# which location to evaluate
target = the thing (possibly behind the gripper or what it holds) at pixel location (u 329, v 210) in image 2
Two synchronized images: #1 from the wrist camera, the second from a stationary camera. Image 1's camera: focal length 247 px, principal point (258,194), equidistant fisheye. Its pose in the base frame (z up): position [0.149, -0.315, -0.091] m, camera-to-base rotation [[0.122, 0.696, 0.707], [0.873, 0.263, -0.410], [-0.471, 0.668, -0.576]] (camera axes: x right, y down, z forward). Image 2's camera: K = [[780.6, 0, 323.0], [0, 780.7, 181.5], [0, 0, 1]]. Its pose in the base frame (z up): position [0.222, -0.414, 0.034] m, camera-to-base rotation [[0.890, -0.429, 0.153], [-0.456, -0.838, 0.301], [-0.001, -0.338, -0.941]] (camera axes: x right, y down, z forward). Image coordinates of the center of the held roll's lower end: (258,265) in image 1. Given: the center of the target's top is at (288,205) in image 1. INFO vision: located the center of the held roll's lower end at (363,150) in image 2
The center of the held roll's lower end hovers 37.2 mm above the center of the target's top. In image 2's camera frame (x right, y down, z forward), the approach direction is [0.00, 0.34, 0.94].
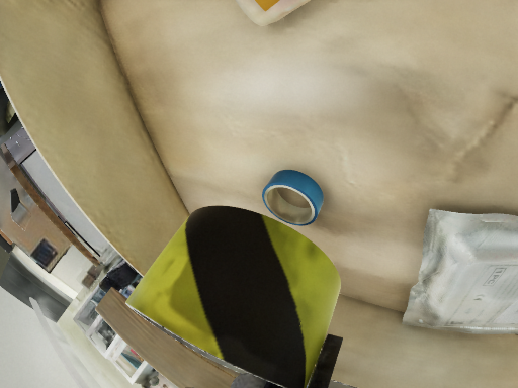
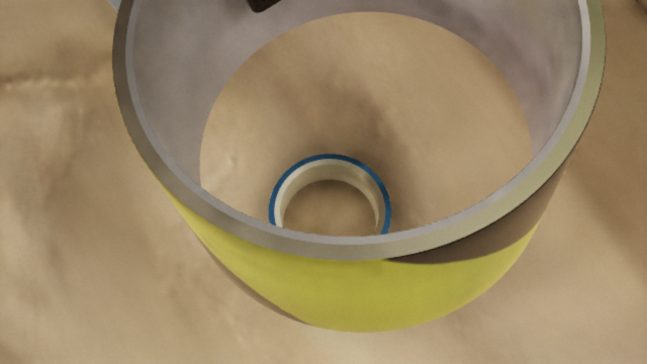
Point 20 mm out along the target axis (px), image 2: (330,186)
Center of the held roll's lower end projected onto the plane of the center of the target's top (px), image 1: (287,214)
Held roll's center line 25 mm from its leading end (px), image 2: (358,100)
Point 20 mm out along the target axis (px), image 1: (273,232)
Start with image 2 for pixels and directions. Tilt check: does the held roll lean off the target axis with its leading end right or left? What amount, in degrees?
Right, 5°
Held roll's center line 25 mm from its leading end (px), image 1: (236,307)
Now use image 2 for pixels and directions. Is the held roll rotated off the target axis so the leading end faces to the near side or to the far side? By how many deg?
Near side, 3°
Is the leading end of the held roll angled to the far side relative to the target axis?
No
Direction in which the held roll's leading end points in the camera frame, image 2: [0.08, 0.38, 0.92]
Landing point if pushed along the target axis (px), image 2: (356,200)
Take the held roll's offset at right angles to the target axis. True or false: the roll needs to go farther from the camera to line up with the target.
False
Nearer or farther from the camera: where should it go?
nearer
